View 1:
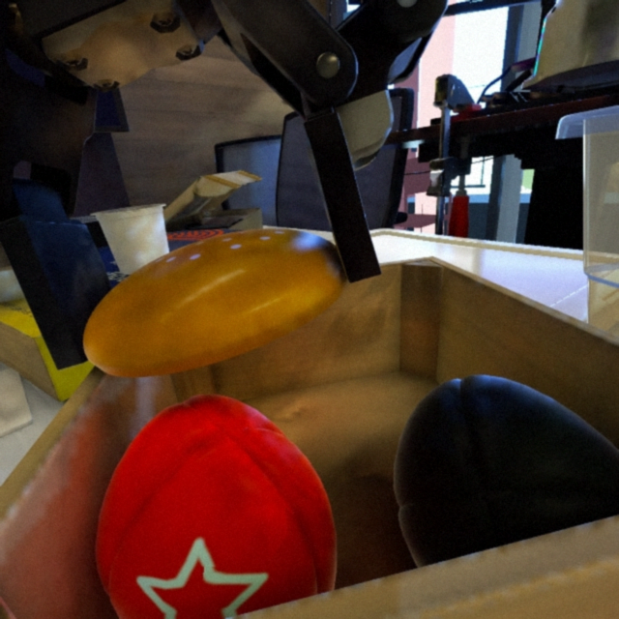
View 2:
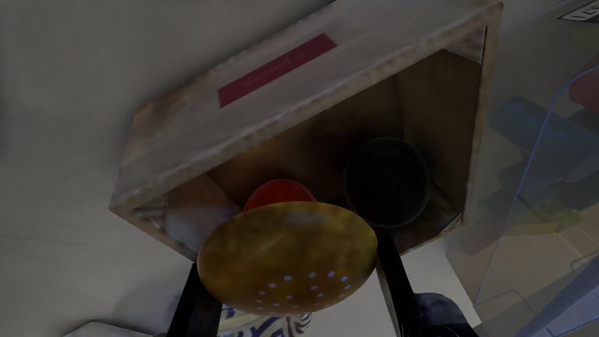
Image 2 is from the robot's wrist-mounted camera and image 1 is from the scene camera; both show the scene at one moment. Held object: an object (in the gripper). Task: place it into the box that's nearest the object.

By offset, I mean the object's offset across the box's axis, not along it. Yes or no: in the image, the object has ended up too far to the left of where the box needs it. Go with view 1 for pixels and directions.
Yes
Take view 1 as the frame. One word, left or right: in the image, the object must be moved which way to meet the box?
right
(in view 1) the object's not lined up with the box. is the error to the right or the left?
to the left
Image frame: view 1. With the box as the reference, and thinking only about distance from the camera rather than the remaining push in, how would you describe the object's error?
Further from the camera than the target
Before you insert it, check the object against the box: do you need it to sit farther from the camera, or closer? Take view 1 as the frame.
Closer
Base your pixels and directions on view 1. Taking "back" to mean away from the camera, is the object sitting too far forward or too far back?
too far back
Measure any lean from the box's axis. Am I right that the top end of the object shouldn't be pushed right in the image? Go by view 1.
No
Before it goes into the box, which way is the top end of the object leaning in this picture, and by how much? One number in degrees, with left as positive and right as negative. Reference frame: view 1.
9.8°
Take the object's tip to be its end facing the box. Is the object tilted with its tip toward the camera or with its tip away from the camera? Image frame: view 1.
It's tilted 1.8° with its tip toward the camera.
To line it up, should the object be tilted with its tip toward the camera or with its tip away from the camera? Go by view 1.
Tilt it 1.8° with its tip away from the camera.
